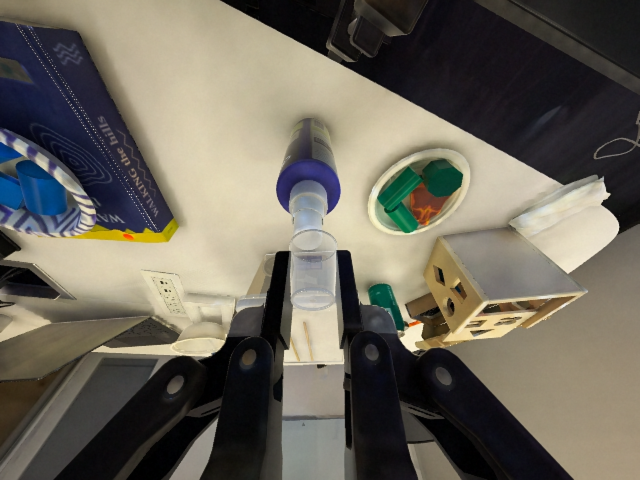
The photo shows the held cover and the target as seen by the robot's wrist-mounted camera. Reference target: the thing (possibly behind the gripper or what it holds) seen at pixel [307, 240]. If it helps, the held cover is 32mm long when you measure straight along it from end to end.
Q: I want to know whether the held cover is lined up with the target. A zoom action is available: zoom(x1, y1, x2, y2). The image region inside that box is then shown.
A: zoom(230, 170, 380, 320)
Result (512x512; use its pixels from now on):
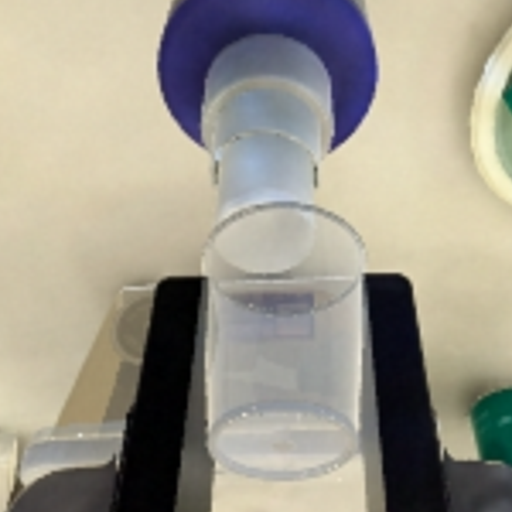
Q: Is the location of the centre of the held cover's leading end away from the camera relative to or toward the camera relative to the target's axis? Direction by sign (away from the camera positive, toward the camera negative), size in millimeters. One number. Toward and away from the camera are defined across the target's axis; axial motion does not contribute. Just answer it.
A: -2.8
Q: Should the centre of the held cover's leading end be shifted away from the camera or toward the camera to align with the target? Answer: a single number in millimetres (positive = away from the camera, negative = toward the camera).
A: +2.8
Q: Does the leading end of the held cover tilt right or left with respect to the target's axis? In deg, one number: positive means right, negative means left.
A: +1
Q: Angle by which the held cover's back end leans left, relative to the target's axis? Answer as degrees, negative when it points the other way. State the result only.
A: +1
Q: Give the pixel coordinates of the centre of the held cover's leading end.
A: [284, 261]
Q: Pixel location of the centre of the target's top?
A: [263, 240]
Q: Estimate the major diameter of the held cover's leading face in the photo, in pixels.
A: 163 px
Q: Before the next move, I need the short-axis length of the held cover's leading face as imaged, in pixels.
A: 113 px
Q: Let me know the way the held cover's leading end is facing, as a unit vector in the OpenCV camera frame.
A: [-0.02, -0.70, 0.71]
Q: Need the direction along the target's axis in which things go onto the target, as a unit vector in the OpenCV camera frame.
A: [-0.03, -0.70, 0.72]
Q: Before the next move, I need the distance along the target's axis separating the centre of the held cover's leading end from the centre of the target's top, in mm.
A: 7.5 mm
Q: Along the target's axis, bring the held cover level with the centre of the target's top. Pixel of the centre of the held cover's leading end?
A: [284, 229]
